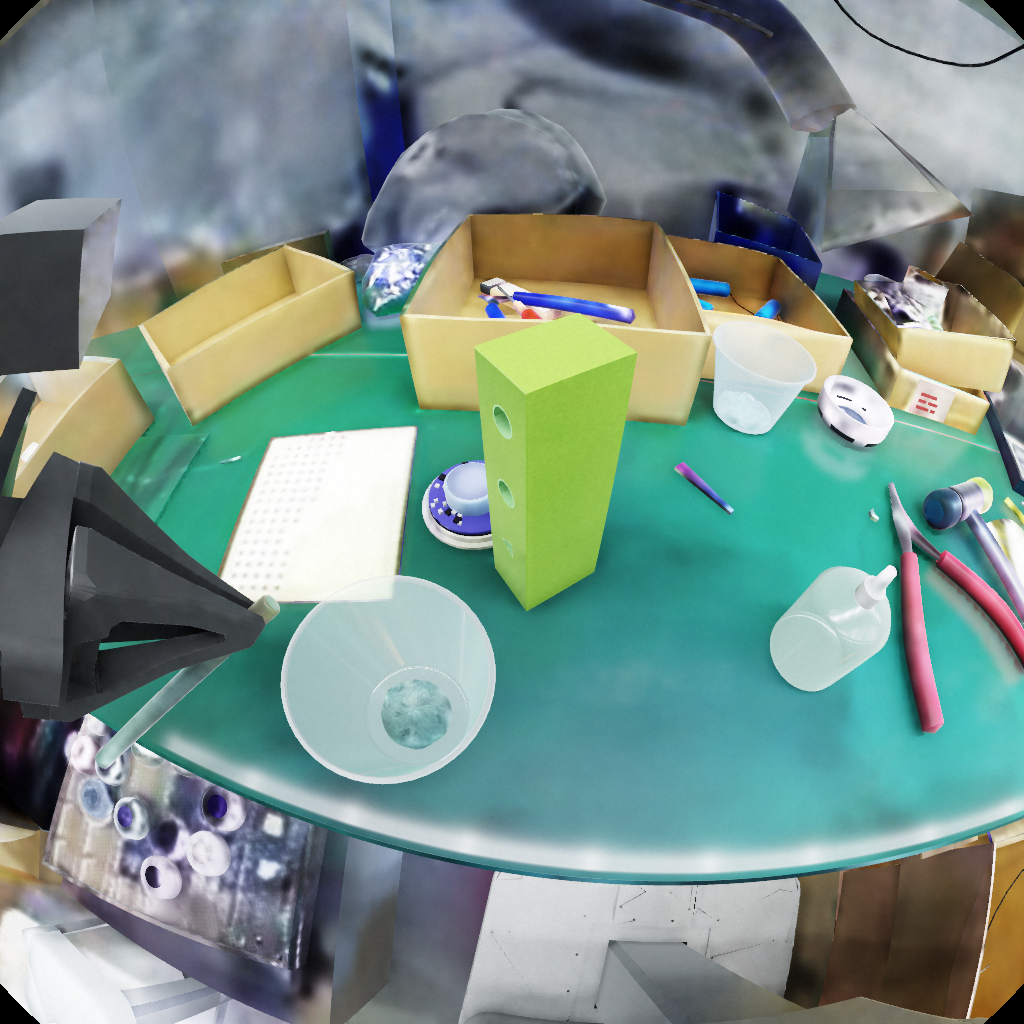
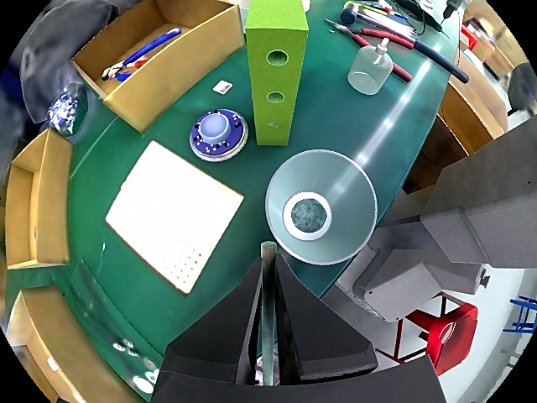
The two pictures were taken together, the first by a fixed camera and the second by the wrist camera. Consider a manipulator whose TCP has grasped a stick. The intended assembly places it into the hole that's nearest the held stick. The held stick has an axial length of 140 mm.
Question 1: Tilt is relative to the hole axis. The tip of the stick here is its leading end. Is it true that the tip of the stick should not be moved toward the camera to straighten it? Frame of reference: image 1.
Yes
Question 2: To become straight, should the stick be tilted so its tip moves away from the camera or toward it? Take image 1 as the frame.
It should be tilted so its tip moves away from the camera.
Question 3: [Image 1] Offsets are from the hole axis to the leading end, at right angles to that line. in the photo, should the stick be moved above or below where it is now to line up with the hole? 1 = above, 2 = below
2
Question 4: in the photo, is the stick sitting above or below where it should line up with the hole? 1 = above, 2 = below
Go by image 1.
1
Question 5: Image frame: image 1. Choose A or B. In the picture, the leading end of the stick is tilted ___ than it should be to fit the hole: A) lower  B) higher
B
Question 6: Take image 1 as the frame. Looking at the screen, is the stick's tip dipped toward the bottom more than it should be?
No
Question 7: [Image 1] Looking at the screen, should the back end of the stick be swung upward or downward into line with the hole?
upward
